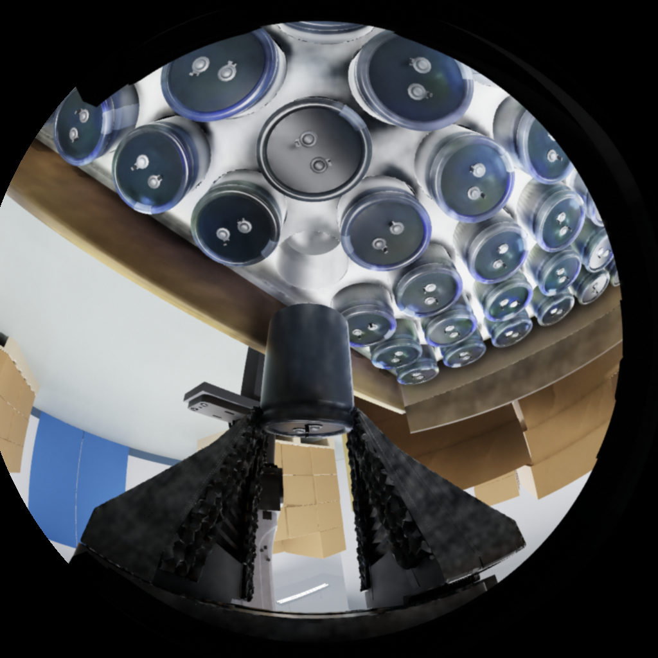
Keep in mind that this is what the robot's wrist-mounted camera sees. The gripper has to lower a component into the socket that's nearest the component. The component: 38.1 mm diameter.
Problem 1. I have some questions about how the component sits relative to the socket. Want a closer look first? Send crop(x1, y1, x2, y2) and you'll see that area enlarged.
crop(170, 180, 450, 460)
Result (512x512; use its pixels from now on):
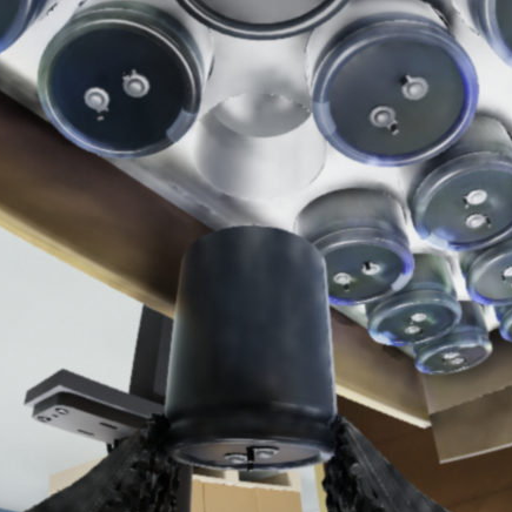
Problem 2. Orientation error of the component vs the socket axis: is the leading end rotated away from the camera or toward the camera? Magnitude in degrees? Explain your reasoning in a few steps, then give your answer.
Leading end at (253, 268)
50 mm back along its center line: (250, 458)
If it were straight, that would be at (248, 457)
The difference has a component of 1.6 px away from the camera
At about 0.95 px/mm, that's 1.6 / 0.95 = 1.7 mm
Its back end leans asin(1.7 / 50) = 2° that way, so its leading end points toward the camera
So: 2° toward
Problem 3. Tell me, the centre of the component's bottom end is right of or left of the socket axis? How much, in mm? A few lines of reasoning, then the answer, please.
Leading end at (253, 268), socket at (258, 152)
Gap along the axis ≈ 31.5 mm
Pushed straight in, it lands at (257, 187)
Its miss has a component of 0.1 px left
Scale that way ≈ 3.33 px/mm
Offset = 0.1 / 3.33 = 0.0 mm
So: 0.0 mm
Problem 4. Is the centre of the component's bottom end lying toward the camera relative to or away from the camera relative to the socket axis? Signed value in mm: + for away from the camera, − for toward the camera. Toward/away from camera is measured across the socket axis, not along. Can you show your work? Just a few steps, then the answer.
Leading end at (253, 268), socket at (258, 152)
Gap along the axis ≈ 31.5 mm
Pushed straight in, it lands at (257, 187)
Its miss has a component of 35.4 px away from the camera
Scale that way ≈ 2.5 px/mm
Offset = 35.4 / 2.5 = 14.2 mm
So: 14.2
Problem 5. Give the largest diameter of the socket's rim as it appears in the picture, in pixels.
135
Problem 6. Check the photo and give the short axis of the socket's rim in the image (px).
105
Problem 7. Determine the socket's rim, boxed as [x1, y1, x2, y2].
[191, 94, 326, 200]
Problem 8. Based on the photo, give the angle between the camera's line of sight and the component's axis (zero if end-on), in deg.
55
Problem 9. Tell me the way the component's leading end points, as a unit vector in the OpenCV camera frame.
[-0.03, -0.83, 0.56]
